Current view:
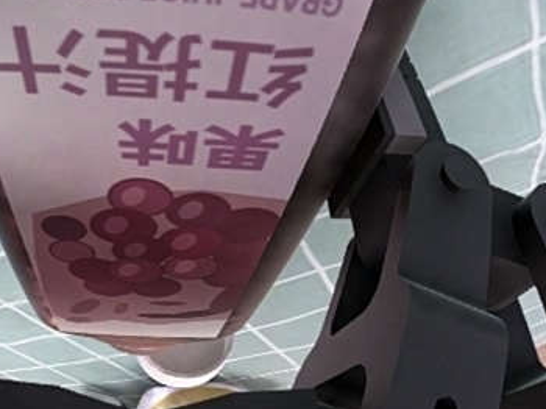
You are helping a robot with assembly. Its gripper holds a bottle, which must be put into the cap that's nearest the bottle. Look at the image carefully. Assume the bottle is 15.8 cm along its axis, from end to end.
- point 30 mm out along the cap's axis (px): (194, 298)
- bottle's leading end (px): (140, 307)
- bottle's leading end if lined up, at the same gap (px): (193, 302)
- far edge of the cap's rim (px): (191, 292)
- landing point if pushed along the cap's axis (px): (138, 335)
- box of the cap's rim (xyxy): [139, 292, 229, 374]
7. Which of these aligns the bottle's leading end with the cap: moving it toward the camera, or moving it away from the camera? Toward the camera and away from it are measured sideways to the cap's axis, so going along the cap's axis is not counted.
away
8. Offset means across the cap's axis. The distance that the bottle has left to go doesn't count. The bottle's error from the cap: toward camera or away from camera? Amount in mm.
Toward camera, 5 mm.
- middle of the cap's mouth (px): (184, 331)
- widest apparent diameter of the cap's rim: 90 px
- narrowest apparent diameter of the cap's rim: 81 px
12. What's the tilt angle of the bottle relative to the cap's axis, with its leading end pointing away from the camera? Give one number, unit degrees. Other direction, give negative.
6
